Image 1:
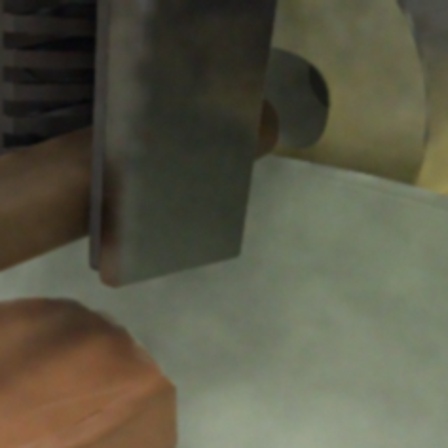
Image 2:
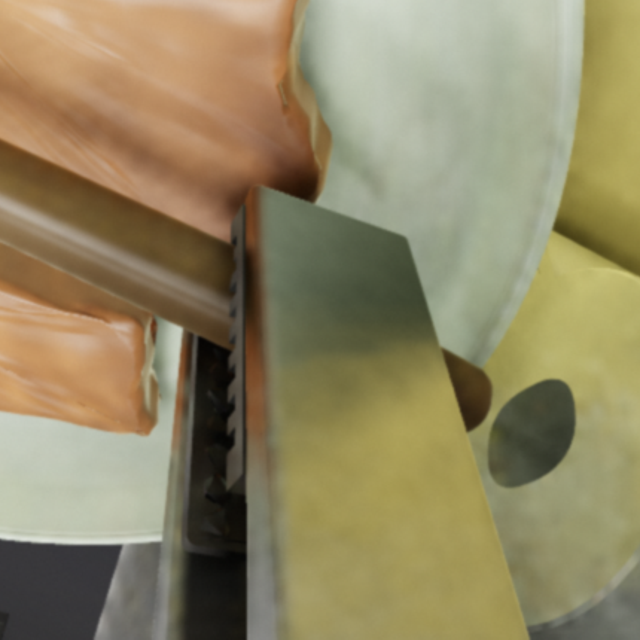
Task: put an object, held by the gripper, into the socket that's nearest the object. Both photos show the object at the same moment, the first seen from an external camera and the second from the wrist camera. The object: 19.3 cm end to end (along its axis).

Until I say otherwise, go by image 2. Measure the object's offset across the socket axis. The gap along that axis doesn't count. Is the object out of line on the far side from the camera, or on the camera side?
On the far side from the camera, 1.8 mm.
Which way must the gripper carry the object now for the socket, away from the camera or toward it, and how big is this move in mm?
Toward the camera, 1.8 mm.
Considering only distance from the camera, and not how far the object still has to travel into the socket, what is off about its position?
It is too far from the camera
